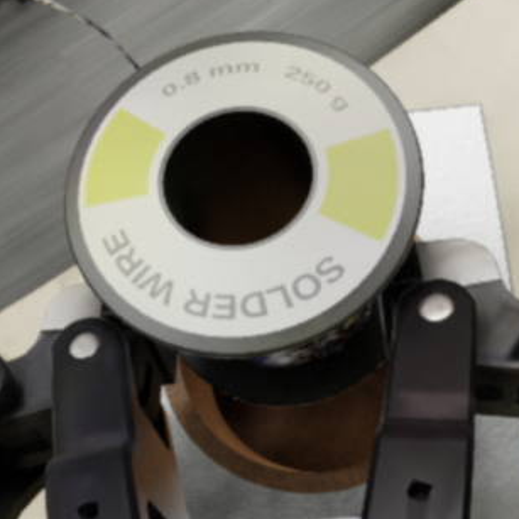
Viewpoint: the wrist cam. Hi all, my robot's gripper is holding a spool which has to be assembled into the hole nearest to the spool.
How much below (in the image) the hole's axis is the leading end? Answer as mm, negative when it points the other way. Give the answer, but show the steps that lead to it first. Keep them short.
Leading end at [285, 284], hole at [311, 341]
Gap along the axis ≈ 3.1 mm
Pushed straight in, it lands at [286, 287]
Its miss has a component of 54.9 px toward the top of the picture
Scale that way ≈ 4.35 px/mm
Offset = 54.9 / 4.35 = 12.6 mm
Answer: -12.6
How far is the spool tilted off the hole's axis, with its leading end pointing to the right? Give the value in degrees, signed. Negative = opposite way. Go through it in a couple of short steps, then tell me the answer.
Leading end at [285, 284]
50 mm back along its center line: [247, 189]
If it were straight, that would be at [244, 198]
The difference has a component of 2.7 px to the right
At about 6.41 px/mm, that's 2.7 / 6.41 = 0.4 mm
Its tail end leans asin(0.4 / 50) = 0° that way
Answer: 0
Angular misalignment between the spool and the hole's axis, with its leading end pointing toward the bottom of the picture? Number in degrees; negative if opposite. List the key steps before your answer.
Leading end at [285, 284]
50 mm back along its center line: [247, 189]
If it were straight, that would be at [244, 198]
The difference has a component of 8.8 px toward the top of the picture
At about 5.91 px/mm, that's 8.8 / 5.91 = 1.5 mm
Its tail end leans asin(1.5 / 50) = 2° that way, so its leading end points toward the bottom of the picture
Answer: 2
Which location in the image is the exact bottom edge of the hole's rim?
[313, 473]
